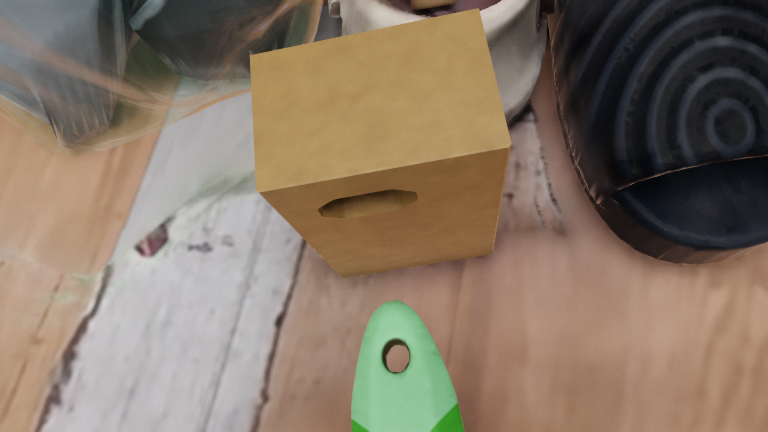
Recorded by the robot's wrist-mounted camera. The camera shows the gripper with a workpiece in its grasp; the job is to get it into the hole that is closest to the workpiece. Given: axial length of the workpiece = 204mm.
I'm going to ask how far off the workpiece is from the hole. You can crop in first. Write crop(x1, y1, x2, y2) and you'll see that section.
crop(180, 80, 530, 430)
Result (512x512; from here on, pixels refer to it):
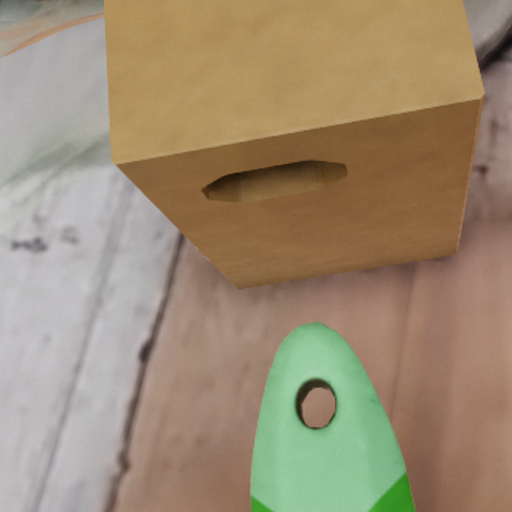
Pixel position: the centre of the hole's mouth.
(274, 182)
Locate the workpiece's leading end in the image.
(309, 325)
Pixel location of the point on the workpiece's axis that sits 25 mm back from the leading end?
(326, 464)
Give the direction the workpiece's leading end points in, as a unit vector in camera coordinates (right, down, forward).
[-0.11, -0.87, 0.49]
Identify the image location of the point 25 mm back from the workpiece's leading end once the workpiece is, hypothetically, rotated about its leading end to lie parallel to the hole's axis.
(328, 466)
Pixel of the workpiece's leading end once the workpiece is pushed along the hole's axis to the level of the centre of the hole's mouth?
(289, 174)
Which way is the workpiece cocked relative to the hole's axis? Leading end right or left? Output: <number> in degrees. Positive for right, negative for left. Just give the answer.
+1
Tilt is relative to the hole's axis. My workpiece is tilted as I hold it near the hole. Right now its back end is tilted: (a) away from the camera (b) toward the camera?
b
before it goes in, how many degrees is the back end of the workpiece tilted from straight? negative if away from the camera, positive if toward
+9°
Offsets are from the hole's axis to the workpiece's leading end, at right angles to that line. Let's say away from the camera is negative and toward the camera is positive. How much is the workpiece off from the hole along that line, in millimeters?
+3 mm
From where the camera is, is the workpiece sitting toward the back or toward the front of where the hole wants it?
front
